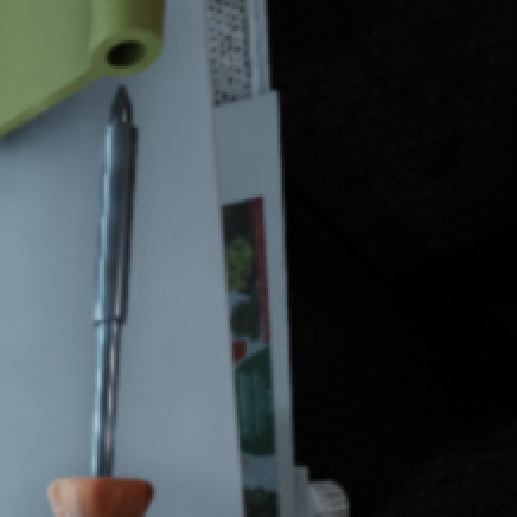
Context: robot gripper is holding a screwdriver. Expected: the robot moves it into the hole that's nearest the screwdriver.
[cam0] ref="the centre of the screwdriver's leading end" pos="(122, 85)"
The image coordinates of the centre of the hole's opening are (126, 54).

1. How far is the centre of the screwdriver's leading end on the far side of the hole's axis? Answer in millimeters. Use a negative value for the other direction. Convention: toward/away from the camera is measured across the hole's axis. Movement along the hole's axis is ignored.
0
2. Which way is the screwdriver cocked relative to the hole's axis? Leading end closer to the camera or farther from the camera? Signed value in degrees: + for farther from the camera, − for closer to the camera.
7
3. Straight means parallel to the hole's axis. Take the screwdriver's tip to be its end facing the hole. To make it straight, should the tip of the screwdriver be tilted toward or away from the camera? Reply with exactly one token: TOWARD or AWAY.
TOWARD
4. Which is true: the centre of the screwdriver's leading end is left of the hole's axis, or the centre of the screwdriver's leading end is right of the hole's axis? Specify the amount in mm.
1 mm left
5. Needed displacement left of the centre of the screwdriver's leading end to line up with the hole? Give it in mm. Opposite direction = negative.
-1
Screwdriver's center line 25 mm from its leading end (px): (116, 190)
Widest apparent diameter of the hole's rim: 41 px
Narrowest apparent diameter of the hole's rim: 25 px
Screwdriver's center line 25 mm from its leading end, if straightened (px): (116, 196)
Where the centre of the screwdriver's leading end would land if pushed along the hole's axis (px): (123, 55)
